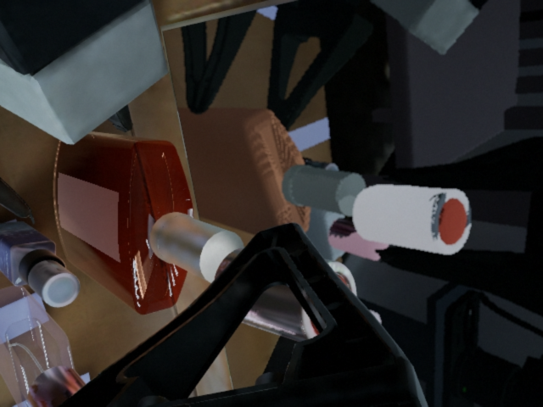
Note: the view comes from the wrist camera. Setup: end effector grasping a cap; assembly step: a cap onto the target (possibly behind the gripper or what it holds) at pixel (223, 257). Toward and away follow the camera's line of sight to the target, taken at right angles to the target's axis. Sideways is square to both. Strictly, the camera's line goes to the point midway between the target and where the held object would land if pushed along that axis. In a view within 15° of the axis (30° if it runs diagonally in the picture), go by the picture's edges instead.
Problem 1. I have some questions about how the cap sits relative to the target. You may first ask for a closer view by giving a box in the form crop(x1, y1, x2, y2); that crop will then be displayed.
crop(160, 220, 310, 370)
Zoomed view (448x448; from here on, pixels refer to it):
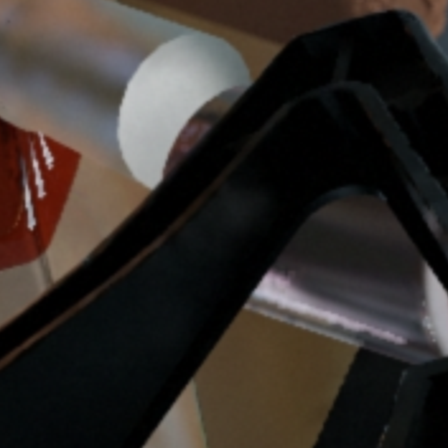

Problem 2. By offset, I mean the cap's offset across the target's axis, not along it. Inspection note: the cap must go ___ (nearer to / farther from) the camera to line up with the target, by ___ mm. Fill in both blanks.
Nearer to, 3.9 mm

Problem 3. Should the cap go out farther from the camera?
No

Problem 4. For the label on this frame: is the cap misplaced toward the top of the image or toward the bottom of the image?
Bottom

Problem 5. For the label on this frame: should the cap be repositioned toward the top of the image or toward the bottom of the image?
Top

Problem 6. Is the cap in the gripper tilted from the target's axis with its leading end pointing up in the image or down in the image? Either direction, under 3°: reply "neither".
down

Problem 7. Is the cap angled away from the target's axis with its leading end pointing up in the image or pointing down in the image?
down
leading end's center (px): (244, 190)
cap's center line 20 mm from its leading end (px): (380, 222)
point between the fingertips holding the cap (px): (421, 144)
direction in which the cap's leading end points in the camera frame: [-0.69, -0.03, 0.72]
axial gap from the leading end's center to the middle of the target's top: 0.0091 m
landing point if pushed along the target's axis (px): (193, 166)
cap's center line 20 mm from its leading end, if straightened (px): (373, 252)
